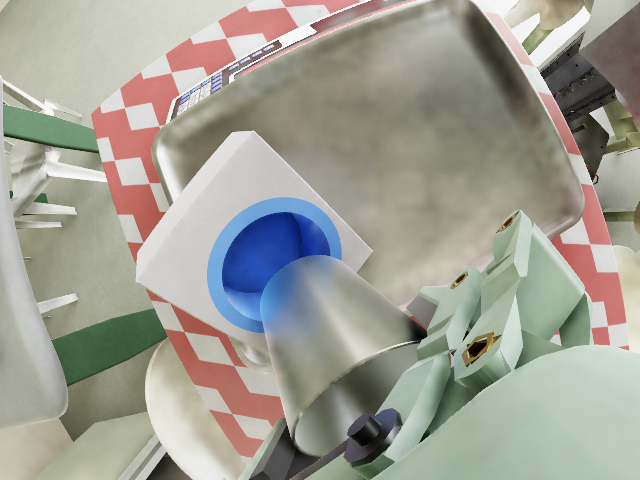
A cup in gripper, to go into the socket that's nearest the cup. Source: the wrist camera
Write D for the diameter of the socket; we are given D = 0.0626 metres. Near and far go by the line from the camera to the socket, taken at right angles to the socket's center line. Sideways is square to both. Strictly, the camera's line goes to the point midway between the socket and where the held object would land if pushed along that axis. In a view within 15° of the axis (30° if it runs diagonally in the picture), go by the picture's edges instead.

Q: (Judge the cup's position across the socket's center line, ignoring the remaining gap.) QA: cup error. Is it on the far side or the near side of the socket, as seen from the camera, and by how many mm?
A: Far side, 19.2 mm
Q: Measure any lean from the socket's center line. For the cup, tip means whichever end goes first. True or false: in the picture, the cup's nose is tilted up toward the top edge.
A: True
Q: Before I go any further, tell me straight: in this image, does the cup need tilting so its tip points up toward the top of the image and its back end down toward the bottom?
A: No
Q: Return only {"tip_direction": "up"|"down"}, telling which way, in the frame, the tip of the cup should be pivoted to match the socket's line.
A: {"tip_direction": "down"}
